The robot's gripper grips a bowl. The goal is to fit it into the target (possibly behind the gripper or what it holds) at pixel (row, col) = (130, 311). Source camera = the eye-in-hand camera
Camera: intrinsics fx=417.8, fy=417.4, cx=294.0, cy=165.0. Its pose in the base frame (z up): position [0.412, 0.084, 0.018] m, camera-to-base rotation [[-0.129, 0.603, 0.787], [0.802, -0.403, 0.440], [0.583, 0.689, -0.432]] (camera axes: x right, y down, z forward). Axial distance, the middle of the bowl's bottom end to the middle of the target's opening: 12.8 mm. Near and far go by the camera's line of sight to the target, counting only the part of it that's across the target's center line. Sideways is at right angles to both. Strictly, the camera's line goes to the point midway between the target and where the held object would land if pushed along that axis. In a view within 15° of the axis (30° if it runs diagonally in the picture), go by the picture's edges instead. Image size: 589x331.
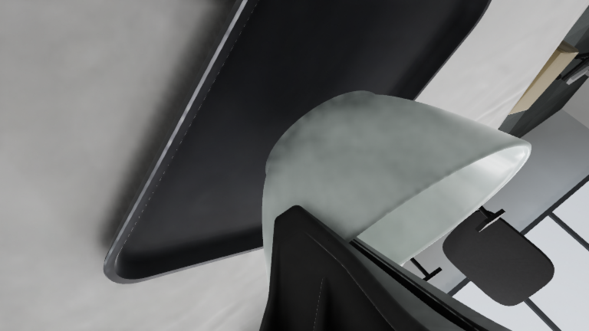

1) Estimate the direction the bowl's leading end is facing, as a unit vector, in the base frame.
[-0.05, 0.09, -0.99]
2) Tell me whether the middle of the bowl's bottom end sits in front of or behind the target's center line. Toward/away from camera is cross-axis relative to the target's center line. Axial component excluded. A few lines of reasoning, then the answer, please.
Leading end at (324, 141), target at (311, 130)
Gap along the axis ≈ 12.8 mm
Pushed straight in, it lands at (308, 123)
Its miss has a component of 6.7 px toward the viewer
Scale that way ≈ 0.98 px/mm
Offset = 6.7 / 0.98 = 6.8 mm
Final answer: In front
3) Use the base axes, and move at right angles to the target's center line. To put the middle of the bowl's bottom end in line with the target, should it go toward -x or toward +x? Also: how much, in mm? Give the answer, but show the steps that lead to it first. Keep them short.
Move to the right ≈ -1.0 mm, along [-0.57, 0.82, 0.00]
Move away from the viewer ≈ 6.8 mm, along [0.82, 0.57, 0.00]
x: -1.0 × -0.57 + 6.8 × 0.82 = 6.1 mm
Final answer: 6.1 mm +x
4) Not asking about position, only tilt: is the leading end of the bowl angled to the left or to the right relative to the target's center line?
Right
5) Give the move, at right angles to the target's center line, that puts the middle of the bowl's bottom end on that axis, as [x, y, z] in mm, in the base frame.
[6.1, 3.1, 0.0]
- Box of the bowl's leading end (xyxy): [264, 90, 381, 185]
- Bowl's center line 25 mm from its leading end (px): (355, 183)
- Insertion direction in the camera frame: [-0.58, -0.69, 0.43]
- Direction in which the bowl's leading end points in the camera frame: [-0.50, -0.75, 0.43]
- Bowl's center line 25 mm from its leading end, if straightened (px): (360, 179)
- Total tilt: 6°
